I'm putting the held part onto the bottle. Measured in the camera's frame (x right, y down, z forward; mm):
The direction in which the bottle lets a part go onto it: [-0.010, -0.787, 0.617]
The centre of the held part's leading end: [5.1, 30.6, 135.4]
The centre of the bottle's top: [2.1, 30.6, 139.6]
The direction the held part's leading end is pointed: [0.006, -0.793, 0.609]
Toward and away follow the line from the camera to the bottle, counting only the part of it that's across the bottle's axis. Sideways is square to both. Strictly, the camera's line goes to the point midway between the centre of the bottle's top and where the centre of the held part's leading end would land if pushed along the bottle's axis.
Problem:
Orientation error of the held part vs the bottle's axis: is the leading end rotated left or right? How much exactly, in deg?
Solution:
right, 0.9°
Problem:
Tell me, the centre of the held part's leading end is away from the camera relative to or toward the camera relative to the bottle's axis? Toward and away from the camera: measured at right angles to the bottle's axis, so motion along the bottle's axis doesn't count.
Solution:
toward
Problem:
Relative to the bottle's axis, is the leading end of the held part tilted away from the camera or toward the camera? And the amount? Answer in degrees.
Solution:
toward, 0.6°
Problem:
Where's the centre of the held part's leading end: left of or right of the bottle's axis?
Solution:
right
